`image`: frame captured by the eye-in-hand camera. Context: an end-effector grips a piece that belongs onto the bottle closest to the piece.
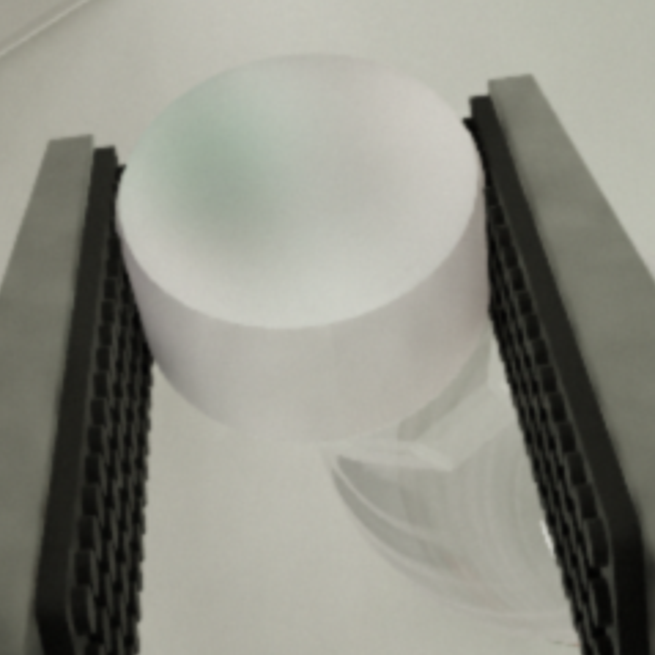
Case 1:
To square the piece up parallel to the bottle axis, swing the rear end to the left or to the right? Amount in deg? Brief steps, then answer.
Leading end at (316, 307)
10 mm back along its center line: (306, 241)
If it were straight, that would be at (286, 286)
The difference has a component of 16.9 px to the right
At about 10.41 px/mm, that's 16.9 / 10.41 = 1.6 mm
Its rear end leans asin(1.6 / 10) = 9° that way, so its leading end points to the left
Final answer: left, 9°
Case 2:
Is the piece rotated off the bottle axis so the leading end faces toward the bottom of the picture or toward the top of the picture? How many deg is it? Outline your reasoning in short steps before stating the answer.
Leading end at (316, 307)
10 mm back along its center line: (306, 241)
If it were straight, that would be at (286, 286)
The difference has a component of 46.4 px toward the top of the picture
At about 10.61 px/mm, that's 46.4 / 10.61 = 4.4 mm
Its rear end leans asin(4.4 / 10) = 26° that way, so its leading end points toward the bottom of the picture
Final answer: down, 26°
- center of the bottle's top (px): (380, 325)
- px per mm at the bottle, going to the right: 9.5
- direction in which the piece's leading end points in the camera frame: [0.10, 0.64, 0.76]
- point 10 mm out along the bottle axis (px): (354, 307)
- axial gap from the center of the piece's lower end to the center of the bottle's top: 12.0 mm
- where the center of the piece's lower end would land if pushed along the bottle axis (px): (349, 328)
